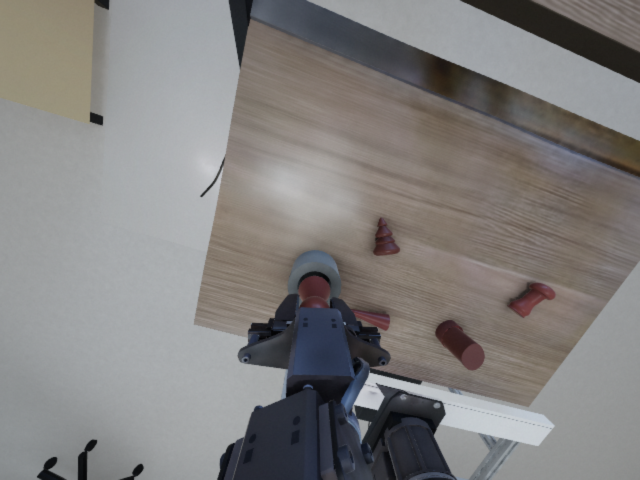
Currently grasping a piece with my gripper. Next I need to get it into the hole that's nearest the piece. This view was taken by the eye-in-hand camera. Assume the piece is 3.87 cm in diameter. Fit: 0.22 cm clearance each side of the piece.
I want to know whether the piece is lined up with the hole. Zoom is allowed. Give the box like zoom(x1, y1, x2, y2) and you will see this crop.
zoom(260, 240, 360, 340)
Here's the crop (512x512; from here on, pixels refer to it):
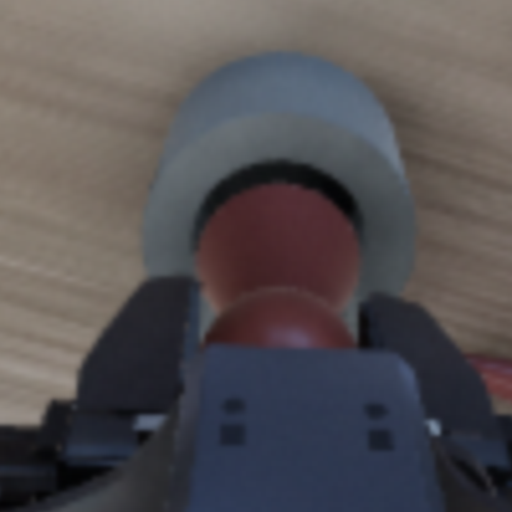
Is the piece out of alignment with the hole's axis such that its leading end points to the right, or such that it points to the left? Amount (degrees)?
0°
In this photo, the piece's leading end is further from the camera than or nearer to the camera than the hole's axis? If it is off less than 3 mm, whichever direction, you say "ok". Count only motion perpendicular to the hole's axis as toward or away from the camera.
ok
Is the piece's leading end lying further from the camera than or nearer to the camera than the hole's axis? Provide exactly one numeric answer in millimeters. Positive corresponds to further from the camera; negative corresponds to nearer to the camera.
-0.1
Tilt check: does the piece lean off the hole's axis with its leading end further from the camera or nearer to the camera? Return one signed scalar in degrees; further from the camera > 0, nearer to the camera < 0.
5
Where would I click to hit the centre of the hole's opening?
(279, 242)
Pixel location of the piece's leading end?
(278, 258)
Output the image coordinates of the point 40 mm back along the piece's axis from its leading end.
(276, 342)
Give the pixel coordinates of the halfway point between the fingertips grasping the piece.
(278, 330)
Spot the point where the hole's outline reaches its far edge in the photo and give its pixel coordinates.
(277, 320)
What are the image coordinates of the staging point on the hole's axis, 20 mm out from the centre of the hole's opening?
(278, 284)
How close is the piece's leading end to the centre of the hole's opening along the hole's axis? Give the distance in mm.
Hard to tell at this size: about 0 to 14 mm. A closer look would settle it.
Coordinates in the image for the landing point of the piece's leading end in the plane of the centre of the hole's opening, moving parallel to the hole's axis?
(279, 241)
